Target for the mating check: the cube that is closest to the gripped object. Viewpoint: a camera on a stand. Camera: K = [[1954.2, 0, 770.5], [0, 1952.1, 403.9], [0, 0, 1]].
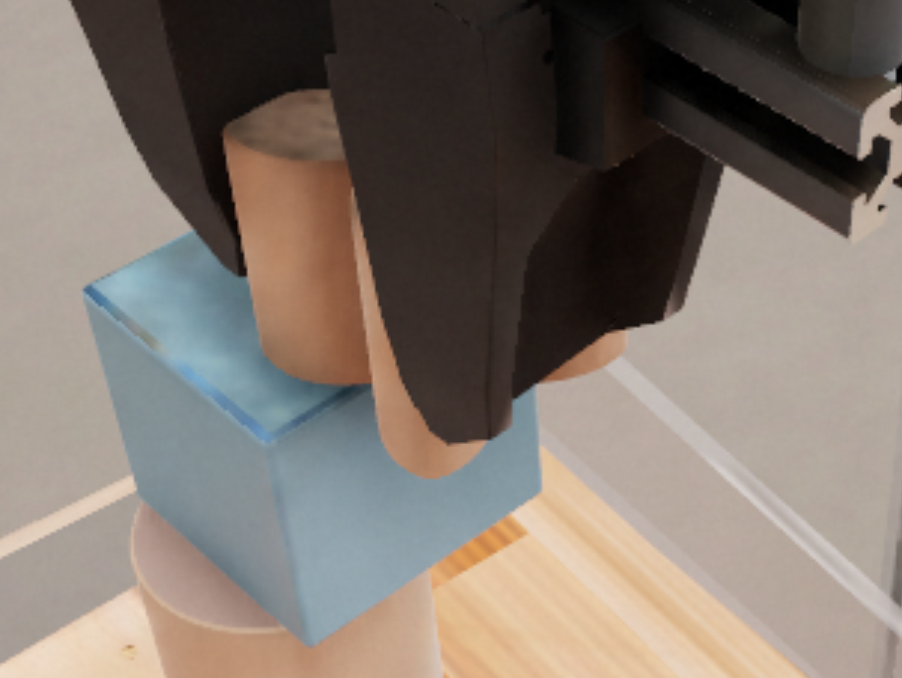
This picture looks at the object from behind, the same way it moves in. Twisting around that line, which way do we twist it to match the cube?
Clockwise.
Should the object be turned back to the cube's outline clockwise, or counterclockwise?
clockwise
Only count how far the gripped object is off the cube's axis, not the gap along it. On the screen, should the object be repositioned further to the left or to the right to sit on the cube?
It should be repositioned further to the left.
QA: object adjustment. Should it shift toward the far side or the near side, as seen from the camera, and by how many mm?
Far side, 11.3 mm
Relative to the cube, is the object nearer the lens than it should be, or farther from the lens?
Nearer
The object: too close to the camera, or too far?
Too close
